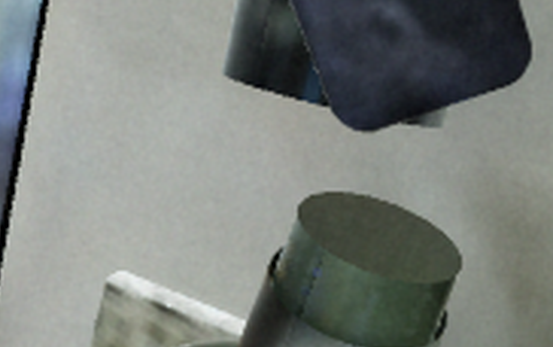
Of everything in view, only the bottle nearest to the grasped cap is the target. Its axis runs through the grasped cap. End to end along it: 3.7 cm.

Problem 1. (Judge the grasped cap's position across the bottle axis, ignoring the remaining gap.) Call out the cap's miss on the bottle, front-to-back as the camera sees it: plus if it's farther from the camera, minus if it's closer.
-3.9 mm
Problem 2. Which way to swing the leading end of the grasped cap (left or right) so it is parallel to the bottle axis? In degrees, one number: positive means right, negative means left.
-6
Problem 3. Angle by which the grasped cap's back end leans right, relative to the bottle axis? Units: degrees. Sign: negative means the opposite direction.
-6
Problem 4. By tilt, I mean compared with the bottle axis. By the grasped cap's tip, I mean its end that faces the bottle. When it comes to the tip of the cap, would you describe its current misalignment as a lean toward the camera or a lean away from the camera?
Toward
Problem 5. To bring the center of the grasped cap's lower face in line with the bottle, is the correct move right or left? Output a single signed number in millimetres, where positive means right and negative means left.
+12.9
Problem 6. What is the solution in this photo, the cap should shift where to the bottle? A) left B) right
B
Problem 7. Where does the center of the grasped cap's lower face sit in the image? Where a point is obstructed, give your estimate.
(337, 99)
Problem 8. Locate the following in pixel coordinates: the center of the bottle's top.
(382, 231)
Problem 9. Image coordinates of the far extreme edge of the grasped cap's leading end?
(349, 95)
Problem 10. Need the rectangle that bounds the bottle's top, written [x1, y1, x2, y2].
[297, 191, 463, 282]
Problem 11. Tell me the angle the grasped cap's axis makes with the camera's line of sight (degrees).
86°
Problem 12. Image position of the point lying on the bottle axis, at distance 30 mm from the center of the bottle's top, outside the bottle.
(450, 52)
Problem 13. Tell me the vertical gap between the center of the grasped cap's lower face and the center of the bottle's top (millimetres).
18.6 mm
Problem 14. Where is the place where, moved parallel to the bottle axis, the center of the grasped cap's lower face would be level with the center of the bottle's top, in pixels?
(299, 215)
